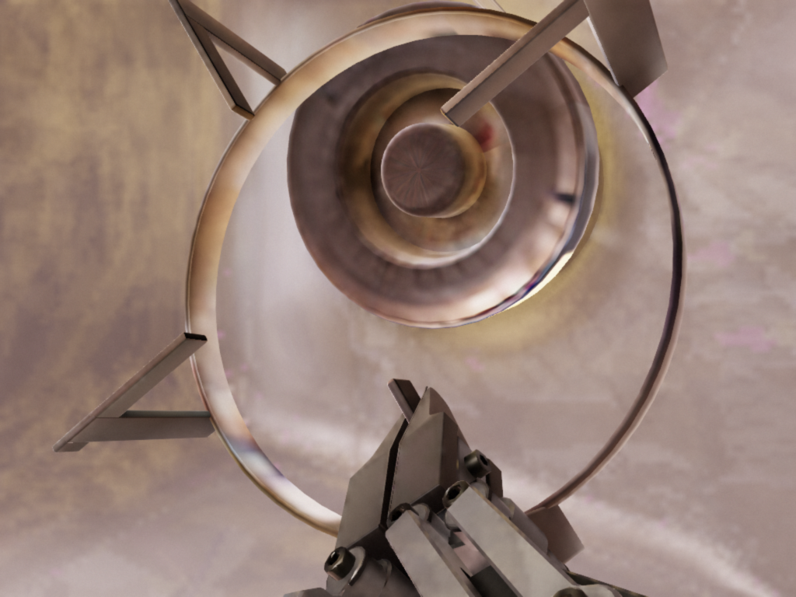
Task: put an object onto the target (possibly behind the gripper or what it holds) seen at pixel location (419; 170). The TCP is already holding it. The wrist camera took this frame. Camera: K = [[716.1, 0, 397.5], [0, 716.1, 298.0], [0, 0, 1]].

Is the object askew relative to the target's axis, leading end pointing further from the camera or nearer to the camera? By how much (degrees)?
1° nearer

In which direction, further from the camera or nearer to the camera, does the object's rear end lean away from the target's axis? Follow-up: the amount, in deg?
1° further

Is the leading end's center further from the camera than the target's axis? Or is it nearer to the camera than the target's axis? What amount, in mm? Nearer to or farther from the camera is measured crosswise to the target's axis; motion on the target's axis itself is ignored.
18.9 mm nearer

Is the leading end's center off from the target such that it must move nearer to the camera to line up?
no

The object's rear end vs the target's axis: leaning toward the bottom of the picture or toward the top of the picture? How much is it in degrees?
17° up

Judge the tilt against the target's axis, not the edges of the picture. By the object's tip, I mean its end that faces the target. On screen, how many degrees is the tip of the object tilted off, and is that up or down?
17°, down

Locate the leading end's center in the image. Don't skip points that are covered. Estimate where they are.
(411, 274)

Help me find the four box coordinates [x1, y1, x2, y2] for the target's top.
[310, 38, 544, 295]

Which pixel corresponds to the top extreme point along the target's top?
(406, 39)

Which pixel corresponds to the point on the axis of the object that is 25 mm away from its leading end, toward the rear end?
(377, 260)

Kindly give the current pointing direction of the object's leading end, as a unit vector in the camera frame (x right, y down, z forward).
[0.45, 0.14, 0.88]

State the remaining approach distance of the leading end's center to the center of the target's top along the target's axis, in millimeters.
61.8 mm

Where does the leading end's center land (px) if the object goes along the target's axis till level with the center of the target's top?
(467, 258)

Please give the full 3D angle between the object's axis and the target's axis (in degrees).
17
